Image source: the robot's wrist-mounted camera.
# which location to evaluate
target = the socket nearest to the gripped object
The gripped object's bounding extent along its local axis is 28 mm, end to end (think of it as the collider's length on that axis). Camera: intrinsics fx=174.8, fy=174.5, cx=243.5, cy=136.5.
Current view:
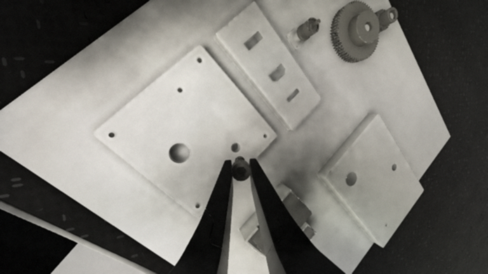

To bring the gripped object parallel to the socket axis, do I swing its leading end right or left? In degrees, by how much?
15 degrees left
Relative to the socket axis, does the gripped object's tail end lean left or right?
Left
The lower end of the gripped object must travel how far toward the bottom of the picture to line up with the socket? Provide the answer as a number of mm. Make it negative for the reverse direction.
-7.4
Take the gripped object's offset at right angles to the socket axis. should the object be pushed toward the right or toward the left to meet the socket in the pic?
toward the right
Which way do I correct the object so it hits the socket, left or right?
right
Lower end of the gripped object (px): (239, 160)
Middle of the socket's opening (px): (235, 147)
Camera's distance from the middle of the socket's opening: 16.5 cm
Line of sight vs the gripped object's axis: 15 degrees
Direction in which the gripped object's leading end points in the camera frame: [-0.06, -0.12, 0.99]
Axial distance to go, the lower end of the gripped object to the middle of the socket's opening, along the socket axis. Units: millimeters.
Can't tell exactly from this far: roughly 10 to 27 mm. A closer look would help.
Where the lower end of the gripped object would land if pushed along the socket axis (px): (232, 155)
